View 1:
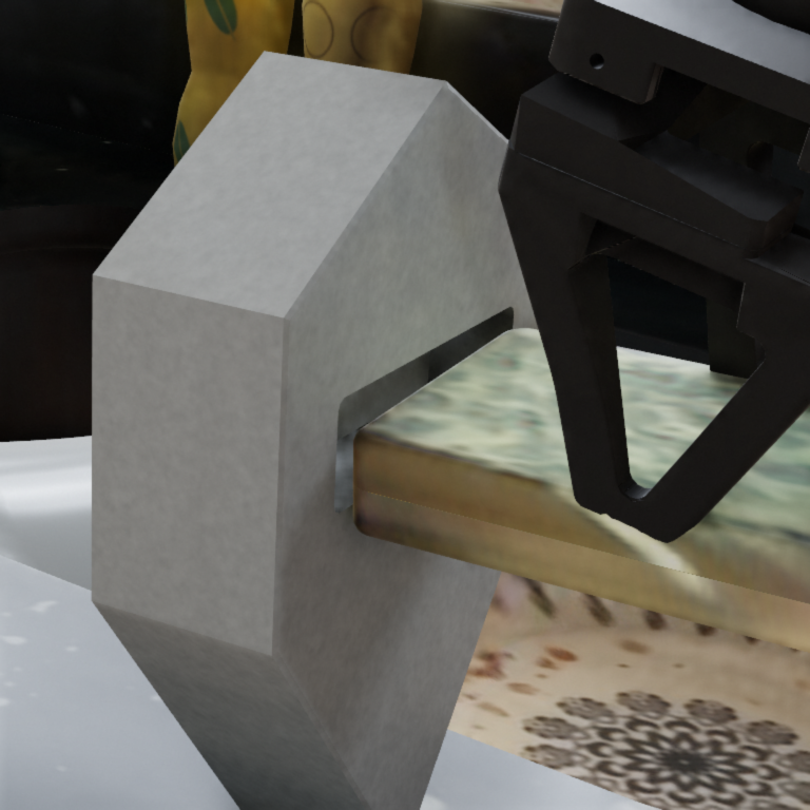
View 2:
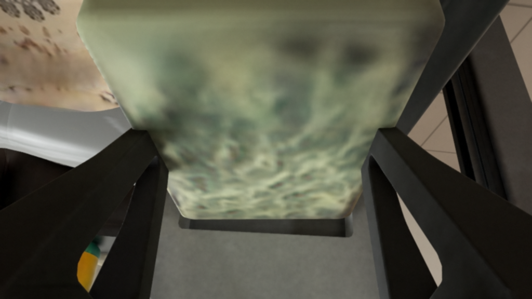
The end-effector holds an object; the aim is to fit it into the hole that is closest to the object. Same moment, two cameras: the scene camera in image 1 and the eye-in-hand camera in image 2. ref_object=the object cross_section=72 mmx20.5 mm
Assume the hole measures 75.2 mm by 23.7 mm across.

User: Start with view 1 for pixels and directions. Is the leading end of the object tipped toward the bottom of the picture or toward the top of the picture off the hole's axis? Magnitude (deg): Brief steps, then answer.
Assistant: Leading end at (432, 421)
50 mm back along its center line: (657, 474)
If it were straight, that would be at (658, 476)
The difference has a component of 1.8 px toward the top of the picture
At about 5.15 px/mm, that's 1.8 / 5.15 = 0.3 mm
Its back end leans asin(0.3 / 50) = 0° that way
=> 0°

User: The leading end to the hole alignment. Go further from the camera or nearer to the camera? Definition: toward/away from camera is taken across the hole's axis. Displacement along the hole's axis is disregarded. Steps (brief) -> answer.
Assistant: View 1: leading end at (432, 421), hole at (429, 404)
View 2: leading end at (266, 198), hole at (266, 207)
Let g be the gap along the axis, d the offset away from view 1's camera, and s the offset downward in view 1
s ≈ 3.3 mm
In view 1 it looks 1.4 mm out along the axis: 0.9 g + 0.43 d = 1.4
In view 2 it looks 0.3 mm across the axis (right is positive): -0.87 d + 0.49 s = 0.3
Solving: g = 0.8 mm, d = 1.5 mm
=> Nearer

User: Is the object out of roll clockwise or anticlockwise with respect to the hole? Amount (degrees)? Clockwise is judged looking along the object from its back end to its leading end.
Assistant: Anticlockwise, 3°

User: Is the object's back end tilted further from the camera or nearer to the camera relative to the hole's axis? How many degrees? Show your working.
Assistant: Leading end at (432, 421)
50 mm back along its center line: (657, 474)
If it were straight, that would be at (658, 476)
The difference has a component of 1.4 px nearer to the camera
At about 1.69 px/mm, that's 1.4 / 1.69 = 0.8 mm
Its back end leans asin(0.8 / 50) = 1° that way, so its leading end points further from the camera
=> Nearer, 1°

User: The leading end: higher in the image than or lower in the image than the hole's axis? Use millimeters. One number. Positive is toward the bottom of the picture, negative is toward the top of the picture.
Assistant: 3.3
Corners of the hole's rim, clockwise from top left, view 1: (338, 400), (514, 304), (507, 406), (333, 516)
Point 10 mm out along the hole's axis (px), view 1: (473, 414)
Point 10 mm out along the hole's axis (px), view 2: (265, 197)
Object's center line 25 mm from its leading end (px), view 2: (265, 173)
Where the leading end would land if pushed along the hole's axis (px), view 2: (266, 199)
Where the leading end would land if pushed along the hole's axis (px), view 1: (428, 420)
